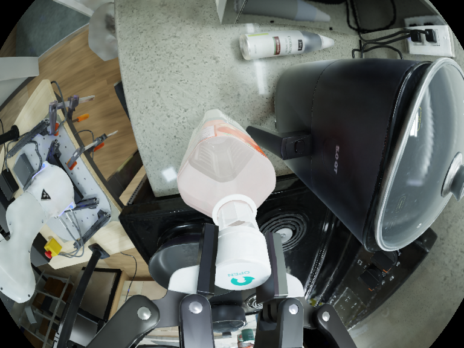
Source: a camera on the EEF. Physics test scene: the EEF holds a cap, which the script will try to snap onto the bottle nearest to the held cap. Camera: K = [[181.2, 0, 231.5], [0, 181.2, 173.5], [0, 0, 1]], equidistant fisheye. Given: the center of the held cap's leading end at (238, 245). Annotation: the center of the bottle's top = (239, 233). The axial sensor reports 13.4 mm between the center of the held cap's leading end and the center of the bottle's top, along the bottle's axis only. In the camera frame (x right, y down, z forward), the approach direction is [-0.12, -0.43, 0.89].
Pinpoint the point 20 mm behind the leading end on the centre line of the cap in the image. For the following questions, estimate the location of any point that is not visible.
(241, 275)
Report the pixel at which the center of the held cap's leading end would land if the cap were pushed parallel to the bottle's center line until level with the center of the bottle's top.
(234, 229)
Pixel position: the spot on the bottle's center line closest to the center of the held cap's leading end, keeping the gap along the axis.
(243, 249)
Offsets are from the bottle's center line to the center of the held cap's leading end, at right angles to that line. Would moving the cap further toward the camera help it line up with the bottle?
No
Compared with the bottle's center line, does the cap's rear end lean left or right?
left
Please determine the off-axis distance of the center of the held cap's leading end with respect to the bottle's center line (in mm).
5.2 mm
